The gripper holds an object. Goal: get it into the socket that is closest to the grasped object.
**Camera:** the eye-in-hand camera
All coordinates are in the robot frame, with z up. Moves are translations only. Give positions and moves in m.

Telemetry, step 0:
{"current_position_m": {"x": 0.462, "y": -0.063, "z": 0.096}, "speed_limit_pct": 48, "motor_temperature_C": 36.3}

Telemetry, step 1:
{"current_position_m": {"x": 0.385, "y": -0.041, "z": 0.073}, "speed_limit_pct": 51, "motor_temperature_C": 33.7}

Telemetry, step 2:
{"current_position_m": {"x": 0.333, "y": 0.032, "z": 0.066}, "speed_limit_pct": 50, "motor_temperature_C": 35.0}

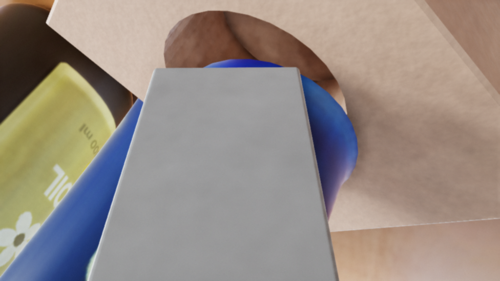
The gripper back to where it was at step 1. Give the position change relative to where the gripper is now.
{"x": 0.052, "y": -0.073, "z": 0.007}
